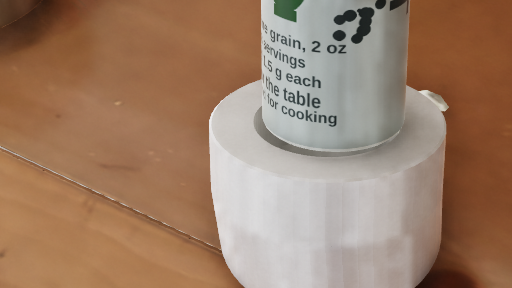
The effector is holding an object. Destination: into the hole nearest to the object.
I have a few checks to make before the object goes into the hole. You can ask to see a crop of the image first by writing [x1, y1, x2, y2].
[230, 0, 490, 260]
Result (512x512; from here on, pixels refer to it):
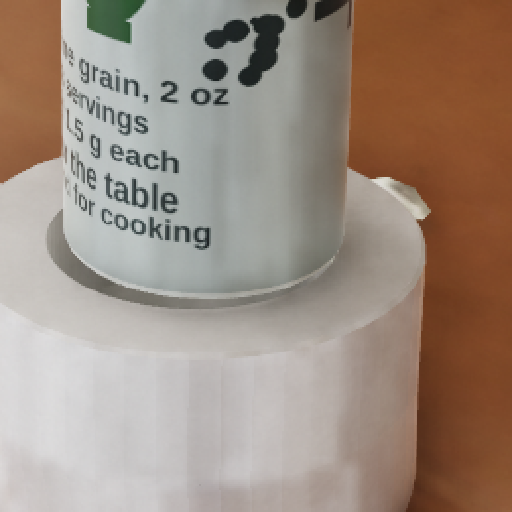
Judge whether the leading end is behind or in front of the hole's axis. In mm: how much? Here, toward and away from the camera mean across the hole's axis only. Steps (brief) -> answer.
Leading end at [203, 235], hole at [191, 237]
Gap along the axis ≈ 0.9 mm
Pushed straight in, it lands at [203, 241]
Its miss has a component of 3.0 px toward the viewer
Scale that way ≈ 3.19 px/mm
Offset = 3.0 / 3.19 = 0.9 mm
=> 0.9 mm in front
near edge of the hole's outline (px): [190, 309]
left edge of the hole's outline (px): [45, 235]
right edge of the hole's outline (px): [337, 239]
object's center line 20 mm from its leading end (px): [206, 111]
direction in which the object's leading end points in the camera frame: [0.01, 0.88, 0.48]
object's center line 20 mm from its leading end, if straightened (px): [205, 111]
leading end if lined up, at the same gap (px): [191, 232]
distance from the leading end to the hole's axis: 2.0 mm
